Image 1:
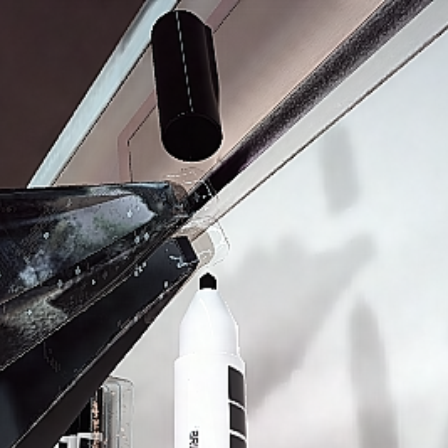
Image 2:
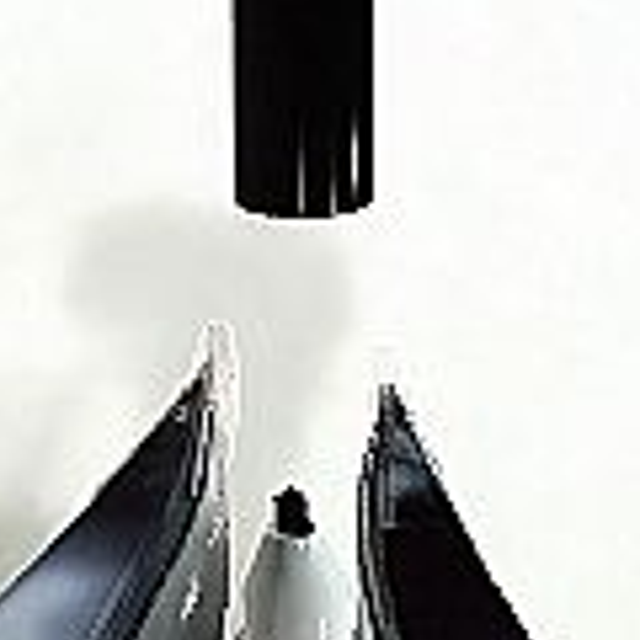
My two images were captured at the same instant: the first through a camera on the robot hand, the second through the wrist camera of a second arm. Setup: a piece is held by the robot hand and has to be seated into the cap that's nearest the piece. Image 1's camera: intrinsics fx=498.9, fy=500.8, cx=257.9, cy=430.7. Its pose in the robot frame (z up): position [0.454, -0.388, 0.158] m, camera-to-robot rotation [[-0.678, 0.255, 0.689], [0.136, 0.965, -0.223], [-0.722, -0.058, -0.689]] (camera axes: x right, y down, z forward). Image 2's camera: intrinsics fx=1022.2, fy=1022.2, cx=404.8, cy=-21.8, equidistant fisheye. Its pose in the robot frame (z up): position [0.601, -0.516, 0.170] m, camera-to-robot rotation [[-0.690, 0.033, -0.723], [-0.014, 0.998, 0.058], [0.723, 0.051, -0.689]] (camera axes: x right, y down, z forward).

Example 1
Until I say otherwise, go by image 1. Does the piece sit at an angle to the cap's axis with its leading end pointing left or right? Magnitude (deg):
Right, 5 deg
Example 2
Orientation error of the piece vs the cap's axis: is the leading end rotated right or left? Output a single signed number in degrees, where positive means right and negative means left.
5
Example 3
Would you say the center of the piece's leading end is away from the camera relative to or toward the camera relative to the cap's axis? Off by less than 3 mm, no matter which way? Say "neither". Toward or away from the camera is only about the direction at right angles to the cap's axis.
neither
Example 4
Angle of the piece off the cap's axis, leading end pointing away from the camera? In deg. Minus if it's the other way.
0
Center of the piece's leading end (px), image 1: (207, 272)
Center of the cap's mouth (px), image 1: (192, 139)
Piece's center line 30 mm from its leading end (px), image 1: (210, 394)
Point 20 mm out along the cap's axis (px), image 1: (201, 209)
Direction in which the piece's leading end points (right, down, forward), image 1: [-0.04, -0.97, 0.23]
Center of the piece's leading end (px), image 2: (290, 484)
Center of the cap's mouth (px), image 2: (303, 199)
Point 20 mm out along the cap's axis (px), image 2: (305, 369)
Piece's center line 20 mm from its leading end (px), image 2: (296, 622)
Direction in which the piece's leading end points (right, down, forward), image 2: [0.00, -1.00, 0.03]
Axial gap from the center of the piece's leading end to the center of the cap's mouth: 35.2 mm
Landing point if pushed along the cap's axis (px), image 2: (283, 200)
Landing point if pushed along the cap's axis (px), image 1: (192, 145)
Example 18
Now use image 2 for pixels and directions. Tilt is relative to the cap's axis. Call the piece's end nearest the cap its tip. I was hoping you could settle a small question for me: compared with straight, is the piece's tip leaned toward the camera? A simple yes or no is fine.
No
